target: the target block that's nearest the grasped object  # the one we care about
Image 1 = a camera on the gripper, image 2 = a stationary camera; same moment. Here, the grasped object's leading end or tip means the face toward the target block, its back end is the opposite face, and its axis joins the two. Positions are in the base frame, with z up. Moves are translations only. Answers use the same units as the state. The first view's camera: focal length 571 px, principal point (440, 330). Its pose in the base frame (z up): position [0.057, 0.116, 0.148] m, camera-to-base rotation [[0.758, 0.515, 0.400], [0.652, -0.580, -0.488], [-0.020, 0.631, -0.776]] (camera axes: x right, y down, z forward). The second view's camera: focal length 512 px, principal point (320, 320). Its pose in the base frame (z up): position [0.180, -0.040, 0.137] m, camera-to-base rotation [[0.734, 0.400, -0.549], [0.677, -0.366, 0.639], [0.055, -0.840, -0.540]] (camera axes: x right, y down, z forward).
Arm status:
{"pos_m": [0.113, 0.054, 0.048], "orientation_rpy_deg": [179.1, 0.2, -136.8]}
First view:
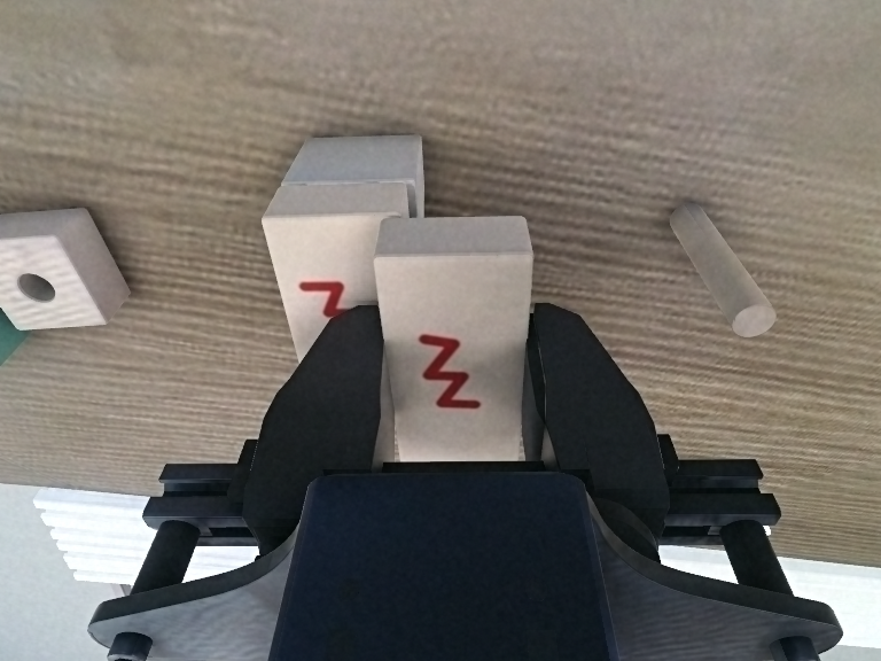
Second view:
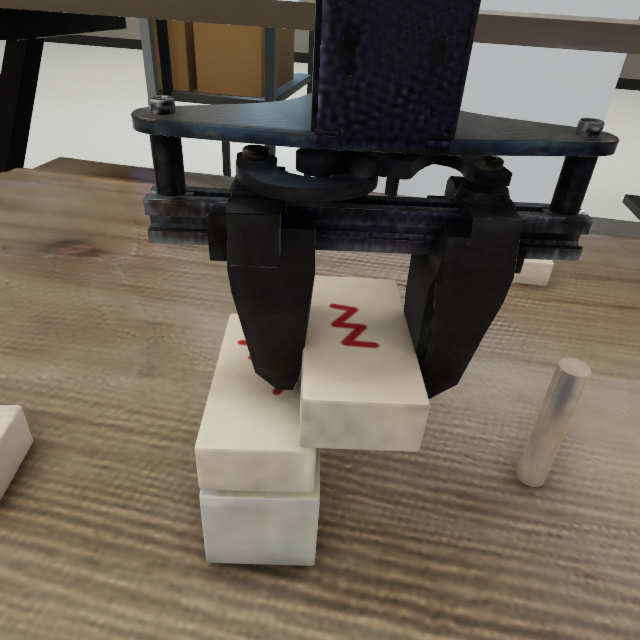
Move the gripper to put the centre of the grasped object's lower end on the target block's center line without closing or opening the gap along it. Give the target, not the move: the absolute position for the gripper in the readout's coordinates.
[0.095, 0.038, 0.048]
